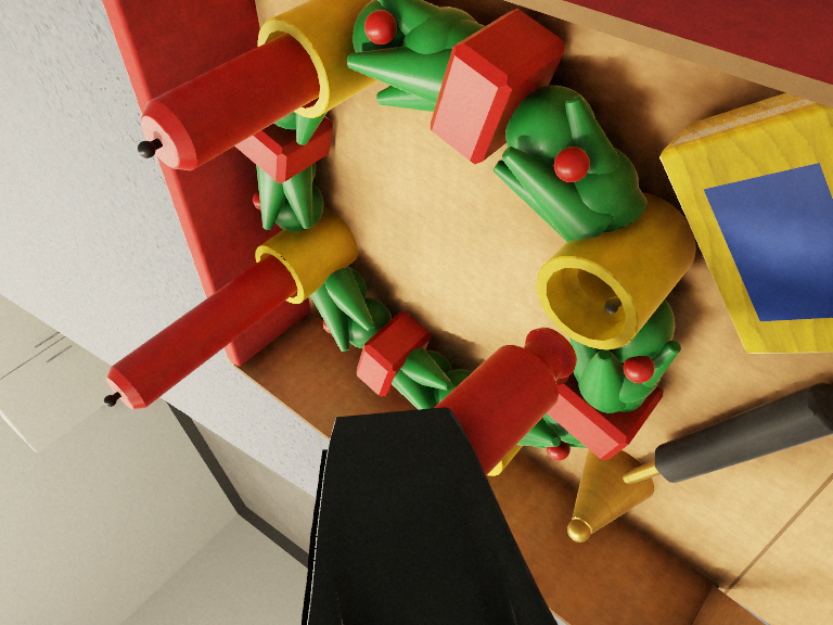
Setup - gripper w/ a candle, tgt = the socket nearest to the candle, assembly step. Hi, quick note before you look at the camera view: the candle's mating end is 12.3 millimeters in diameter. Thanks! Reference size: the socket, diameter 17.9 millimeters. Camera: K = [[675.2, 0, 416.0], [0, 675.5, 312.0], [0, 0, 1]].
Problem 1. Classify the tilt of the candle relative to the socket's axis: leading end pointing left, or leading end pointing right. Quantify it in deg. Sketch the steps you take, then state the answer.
Leading end at (555, 348)
20 mm back along its center line: (495, 406)
If it were straight, that would be at (500, 409)
The difference has a component of 6.0 px left
At about 5.16 px/mm, that's 6.0 / 5.16 = 1.2 mm
Its tail end leans asin(1.2 / 20) = 3° that way, so its leading end points right
So: 3° right
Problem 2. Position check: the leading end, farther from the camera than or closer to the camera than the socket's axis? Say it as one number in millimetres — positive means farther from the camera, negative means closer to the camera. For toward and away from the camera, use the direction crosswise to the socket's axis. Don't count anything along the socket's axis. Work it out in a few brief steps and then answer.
Leading end at (555, 348), socket at (584, 305)
Gap along the axis ≈ 8.9 mm
Pushed straight in, it lands at (576, 323)
Its miss has a component of 19.1 px farther from the camera
Scale that way ≈ 3.04 px/mm
Offset = 19.1 / 3.04 = 6.3 mm
So: +6.3
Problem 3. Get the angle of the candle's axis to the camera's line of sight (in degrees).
55
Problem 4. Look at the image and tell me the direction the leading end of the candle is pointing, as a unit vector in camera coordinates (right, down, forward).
[0.69, -0.55, 0.47]
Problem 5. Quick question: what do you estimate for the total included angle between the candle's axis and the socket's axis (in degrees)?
4
